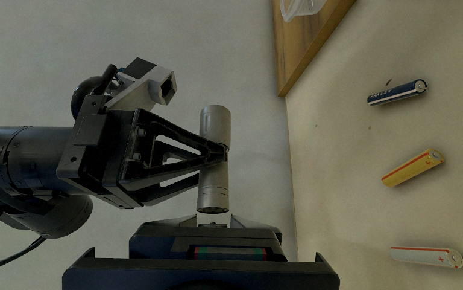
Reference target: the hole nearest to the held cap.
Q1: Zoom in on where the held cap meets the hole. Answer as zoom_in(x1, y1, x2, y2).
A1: zoom_in(170, 160, 270, 260)
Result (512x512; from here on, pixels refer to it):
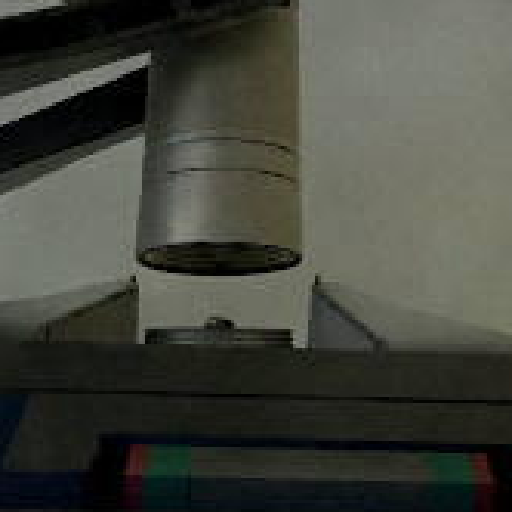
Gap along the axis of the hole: 7.2 mm
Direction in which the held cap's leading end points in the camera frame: [0.00, -0.93, 0.38]
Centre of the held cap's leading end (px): [220, 316]

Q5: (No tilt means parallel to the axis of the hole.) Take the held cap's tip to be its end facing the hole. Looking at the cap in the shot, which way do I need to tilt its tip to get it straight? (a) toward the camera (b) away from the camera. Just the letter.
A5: b

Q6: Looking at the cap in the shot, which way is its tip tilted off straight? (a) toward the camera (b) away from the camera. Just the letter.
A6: a

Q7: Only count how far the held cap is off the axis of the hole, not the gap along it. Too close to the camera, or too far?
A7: Too far.
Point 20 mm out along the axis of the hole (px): [216, 400]
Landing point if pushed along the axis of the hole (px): [221, 269]
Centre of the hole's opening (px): [220, 260]

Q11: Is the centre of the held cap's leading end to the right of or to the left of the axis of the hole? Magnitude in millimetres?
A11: 0.2 mm right
